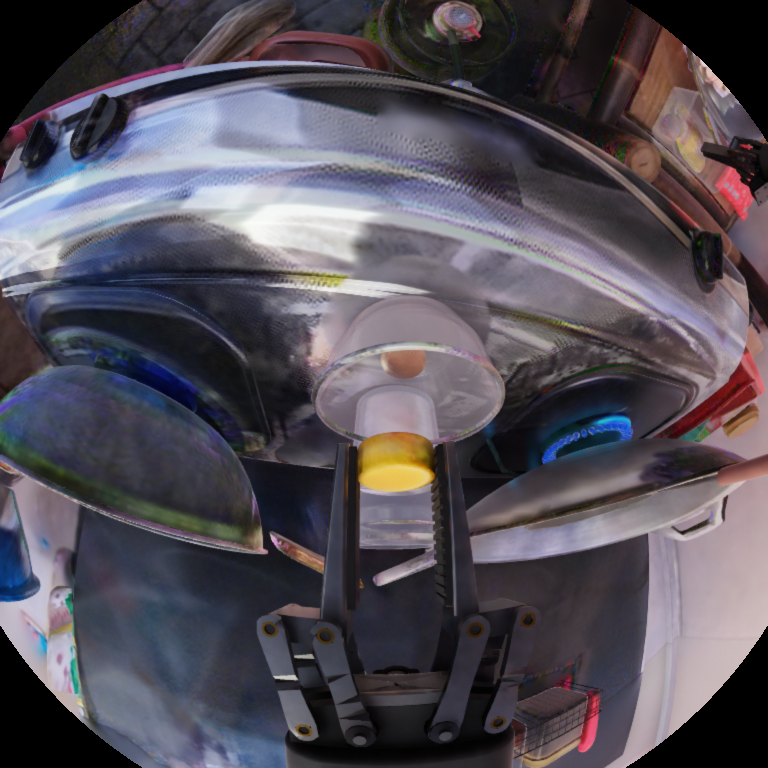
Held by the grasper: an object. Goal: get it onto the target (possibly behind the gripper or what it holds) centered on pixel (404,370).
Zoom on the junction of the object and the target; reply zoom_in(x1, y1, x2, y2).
zoom_in(300, 300, 500, 500)
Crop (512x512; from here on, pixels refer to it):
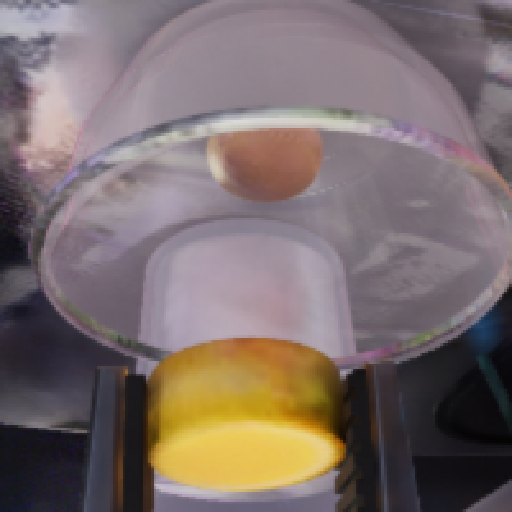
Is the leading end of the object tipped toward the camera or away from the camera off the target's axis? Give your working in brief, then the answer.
If it were straight, the object would be seen about 68° from end-on
It's seen about 63° from end-on
Its tail end leans 68 - 63 = 5° toward the camera, so its leading end points away from the camera
=> away
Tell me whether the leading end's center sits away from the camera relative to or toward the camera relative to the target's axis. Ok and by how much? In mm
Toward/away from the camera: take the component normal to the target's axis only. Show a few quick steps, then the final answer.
Leading end at [244, 382], target at [267, 181]
Gap along the axis ≈ 46.4 mm
Pushed straight on, it lands at [243, 159]
Its miss has a component of 21.9 px toward the camera
Scale that way ≈ 3.03 px/mm
Offset = 21.9 / 3.03 = 7.2 mm
=> toward, 7.2 mm
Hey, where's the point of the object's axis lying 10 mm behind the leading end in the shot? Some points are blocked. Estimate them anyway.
[245, 437]
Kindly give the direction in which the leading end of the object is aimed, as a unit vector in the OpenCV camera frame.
[0.01, -0.77, 0.63]
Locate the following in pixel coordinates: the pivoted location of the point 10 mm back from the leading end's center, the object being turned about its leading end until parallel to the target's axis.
[244, 439]
